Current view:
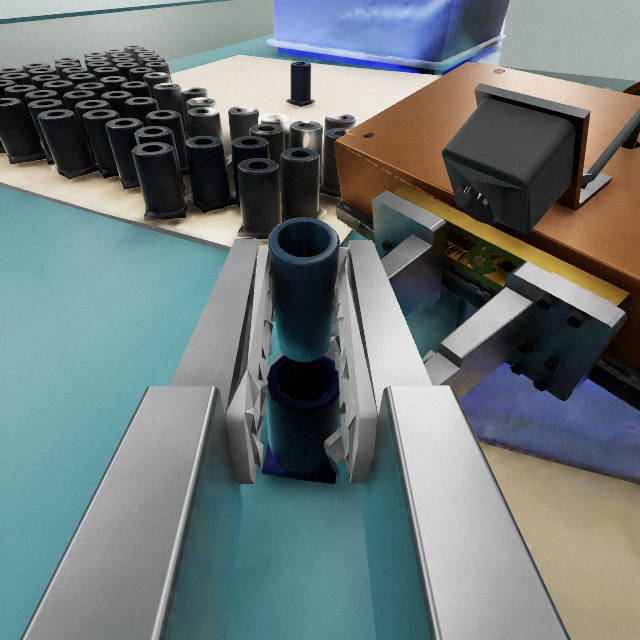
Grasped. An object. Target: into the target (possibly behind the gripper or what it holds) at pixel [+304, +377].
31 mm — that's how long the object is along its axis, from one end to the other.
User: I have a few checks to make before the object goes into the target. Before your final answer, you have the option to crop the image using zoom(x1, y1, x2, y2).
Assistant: zoom(140, 160, 460, 480)
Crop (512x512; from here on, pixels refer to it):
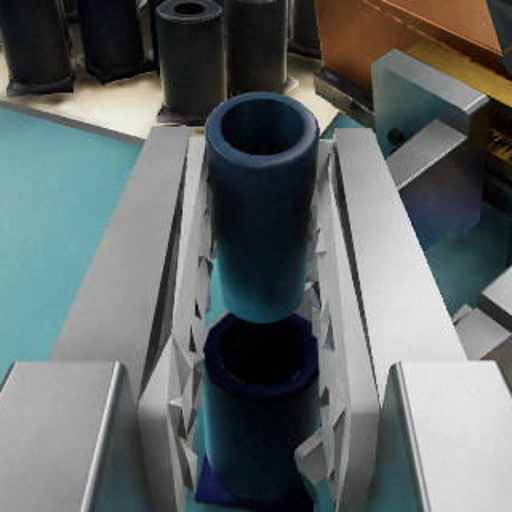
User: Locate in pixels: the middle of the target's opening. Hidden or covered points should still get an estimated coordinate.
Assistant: (263, 347)
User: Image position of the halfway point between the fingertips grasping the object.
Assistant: (262, 189)
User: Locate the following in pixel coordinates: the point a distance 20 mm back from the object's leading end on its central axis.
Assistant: (262, 195)
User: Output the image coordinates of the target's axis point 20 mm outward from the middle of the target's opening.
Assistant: (265, 247)
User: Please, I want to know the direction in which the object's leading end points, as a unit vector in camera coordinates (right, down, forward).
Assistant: [-0.03, 0.61, 0.79]
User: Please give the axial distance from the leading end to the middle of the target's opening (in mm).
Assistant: 8
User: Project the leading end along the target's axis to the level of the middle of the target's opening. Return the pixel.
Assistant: (262, 326)
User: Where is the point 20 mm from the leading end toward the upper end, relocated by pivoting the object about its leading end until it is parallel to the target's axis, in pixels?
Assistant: (264, 175)
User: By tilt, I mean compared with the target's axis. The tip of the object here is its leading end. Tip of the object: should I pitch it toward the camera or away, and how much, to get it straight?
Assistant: Toward, 10.5°
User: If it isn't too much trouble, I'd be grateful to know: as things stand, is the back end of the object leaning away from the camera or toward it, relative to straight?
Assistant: Toward
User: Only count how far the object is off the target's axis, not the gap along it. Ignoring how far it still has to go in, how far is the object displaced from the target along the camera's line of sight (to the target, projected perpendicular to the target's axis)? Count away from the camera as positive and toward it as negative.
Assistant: +4 mm
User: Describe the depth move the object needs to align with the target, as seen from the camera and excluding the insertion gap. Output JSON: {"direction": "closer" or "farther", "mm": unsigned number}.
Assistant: {"direction": "closer", "mm": 4}
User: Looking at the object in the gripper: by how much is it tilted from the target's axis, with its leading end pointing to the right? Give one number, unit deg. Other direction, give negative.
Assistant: 0.5
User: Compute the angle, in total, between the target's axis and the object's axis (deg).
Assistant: 10.5
